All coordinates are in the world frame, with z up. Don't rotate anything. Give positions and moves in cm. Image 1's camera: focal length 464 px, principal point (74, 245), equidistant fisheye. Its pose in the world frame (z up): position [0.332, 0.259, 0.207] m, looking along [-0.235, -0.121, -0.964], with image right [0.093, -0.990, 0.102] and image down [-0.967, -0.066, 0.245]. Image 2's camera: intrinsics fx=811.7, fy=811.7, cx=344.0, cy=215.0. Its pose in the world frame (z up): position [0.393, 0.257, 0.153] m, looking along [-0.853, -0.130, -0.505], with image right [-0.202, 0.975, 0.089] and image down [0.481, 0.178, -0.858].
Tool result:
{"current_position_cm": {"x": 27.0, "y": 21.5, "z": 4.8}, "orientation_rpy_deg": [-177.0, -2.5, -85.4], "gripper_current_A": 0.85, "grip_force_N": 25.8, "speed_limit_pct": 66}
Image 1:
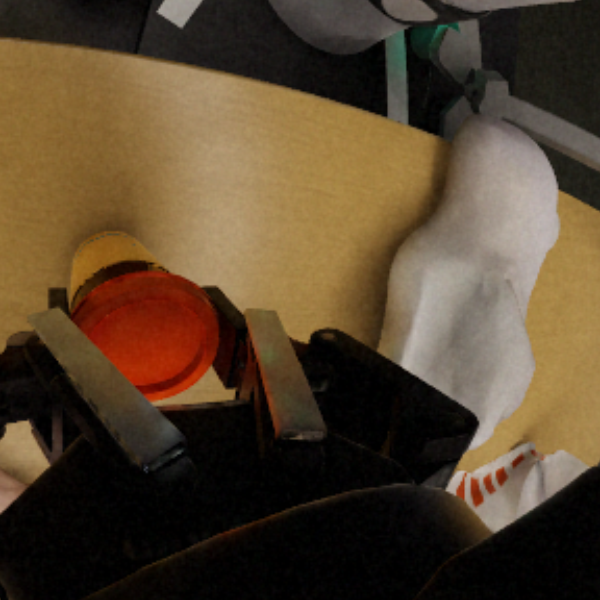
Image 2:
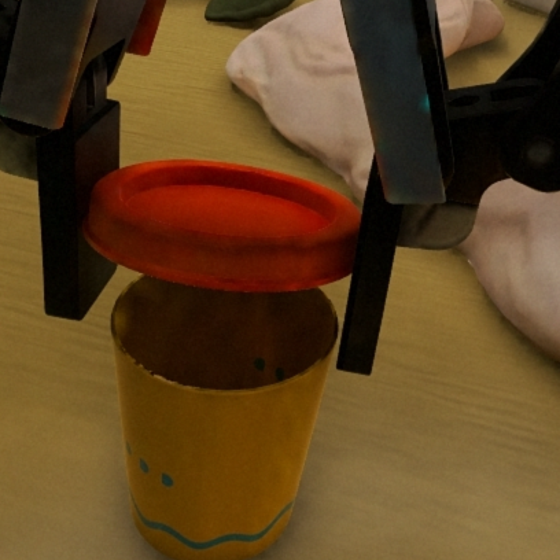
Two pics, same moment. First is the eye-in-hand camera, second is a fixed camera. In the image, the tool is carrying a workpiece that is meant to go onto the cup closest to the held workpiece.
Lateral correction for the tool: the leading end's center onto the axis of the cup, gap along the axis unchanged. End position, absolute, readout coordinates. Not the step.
{"x": 27.0, "y": 21.5, "z": 4.8}

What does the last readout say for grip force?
25.8 N
